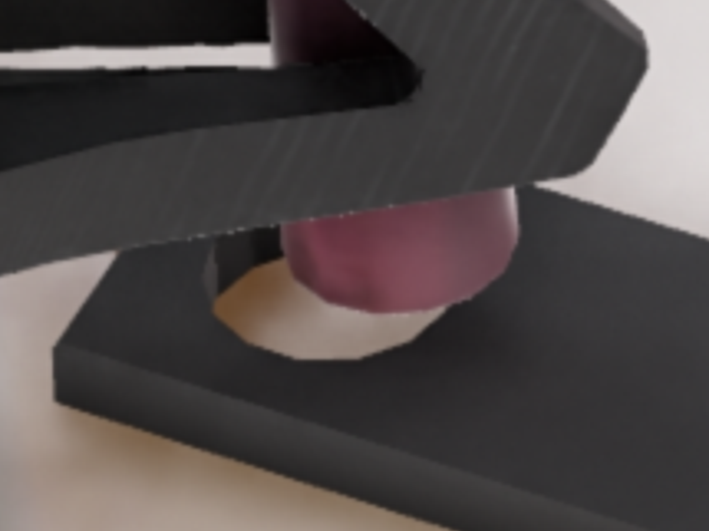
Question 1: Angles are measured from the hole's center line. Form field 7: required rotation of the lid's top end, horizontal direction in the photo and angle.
Right, 3.6°

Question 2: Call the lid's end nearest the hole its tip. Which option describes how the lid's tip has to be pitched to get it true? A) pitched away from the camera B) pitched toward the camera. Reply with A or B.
A

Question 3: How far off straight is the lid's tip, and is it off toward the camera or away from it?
7.5°, toward the camera

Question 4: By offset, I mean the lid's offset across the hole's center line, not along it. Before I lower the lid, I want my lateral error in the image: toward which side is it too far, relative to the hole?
The right.

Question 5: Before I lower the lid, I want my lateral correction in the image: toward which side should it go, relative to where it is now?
The left.

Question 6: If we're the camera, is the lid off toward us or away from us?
toward us

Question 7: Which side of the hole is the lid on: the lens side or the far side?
the lens side

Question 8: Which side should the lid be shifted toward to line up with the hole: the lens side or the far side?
the far side
